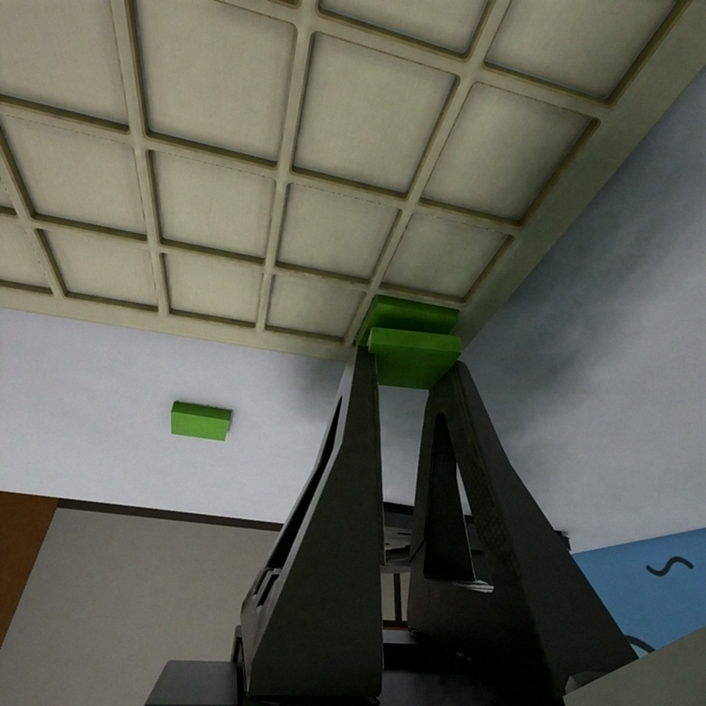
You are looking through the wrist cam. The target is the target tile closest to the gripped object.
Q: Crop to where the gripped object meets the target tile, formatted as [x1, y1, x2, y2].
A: [300, 230, 510, 440]
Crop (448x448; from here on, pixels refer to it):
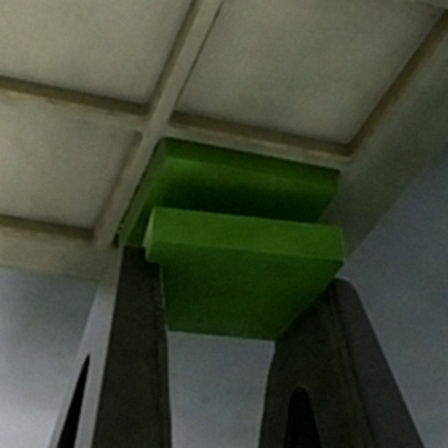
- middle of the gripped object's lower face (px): [226, 263]
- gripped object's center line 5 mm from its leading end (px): [227, 294]
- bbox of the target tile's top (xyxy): [116, 155, 342, 286]
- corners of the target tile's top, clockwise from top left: [166, 155], [342, 189], [269, 286], [116, 261]
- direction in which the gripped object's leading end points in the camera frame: [0.05, -0.86, 0.50]
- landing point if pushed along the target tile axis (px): [224, 227]
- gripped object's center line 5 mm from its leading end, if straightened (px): [228, 293]
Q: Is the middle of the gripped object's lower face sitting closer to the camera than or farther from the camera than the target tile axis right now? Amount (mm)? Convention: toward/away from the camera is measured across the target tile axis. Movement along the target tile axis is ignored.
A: 0.0 mm
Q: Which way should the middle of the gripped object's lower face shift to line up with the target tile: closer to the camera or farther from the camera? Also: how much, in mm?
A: 0.0 mm
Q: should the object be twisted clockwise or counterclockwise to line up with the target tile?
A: clockwise
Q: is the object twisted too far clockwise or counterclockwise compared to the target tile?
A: counterclockwise
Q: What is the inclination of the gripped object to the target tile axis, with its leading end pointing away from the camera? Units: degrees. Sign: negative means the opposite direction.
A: -4
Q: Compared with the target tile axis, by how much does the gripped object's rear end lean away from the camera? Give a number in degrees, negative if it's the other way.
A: 4
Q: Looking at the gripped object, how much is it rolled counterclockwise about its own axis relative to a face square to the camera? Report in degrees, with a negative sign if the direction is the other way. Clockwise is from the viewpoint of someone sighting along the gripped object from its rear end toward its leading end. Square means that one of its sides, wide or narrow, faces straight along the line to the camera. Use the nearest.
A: -14
